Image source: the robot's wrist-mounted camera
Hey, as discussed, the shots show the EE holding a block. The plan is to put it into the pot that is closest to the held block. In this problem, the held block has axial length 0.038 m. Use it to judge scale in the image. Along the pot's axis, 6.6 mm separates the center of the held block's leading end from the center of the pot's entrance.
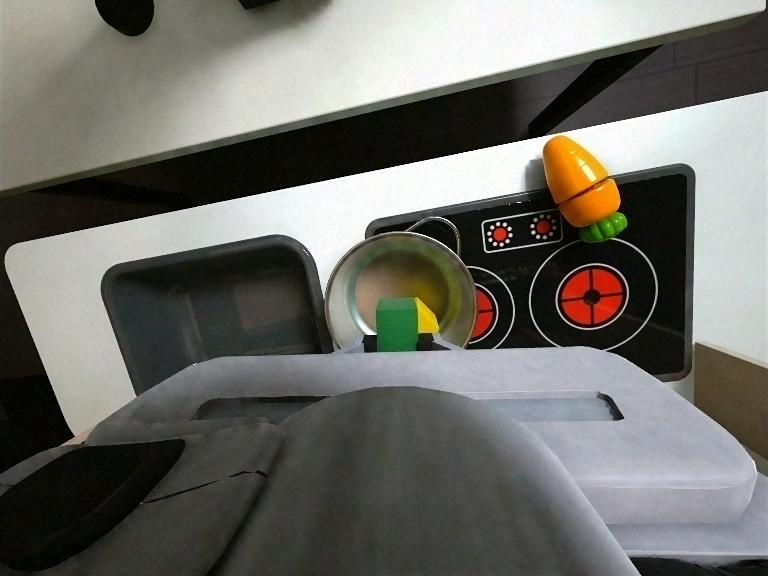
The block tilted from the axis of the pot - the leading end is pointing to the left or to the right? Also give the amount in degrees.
3° left

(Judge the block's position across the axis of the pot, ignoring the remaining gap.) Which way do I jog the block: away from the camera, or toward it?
toward

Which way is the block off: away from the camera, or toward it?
away

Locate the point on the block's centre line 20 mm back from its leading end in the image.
(397, 329)

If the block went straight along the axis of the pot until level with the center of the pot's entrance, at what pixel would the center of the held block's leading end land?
(398, 319)

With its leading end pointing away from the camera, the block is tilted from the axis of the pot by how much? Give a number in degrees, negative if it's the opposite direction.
2

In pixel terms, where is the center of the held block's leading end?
(397, 321)

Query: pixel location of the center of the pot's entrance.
(399, 310)

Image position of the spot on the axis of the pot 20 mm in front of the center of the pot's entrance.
(398, 317)

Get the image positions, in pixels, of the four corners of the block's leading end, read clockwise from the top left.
(379, 298), (414, 297), (415, 344), (381, 345)

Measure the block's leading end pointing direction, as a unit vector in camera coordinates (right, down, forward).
[0.05, -0.16, 0.99]

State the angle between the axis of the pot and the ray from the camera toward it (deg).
15

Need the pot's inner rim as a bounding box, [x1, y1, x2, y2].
[327, 236, 474, 377]
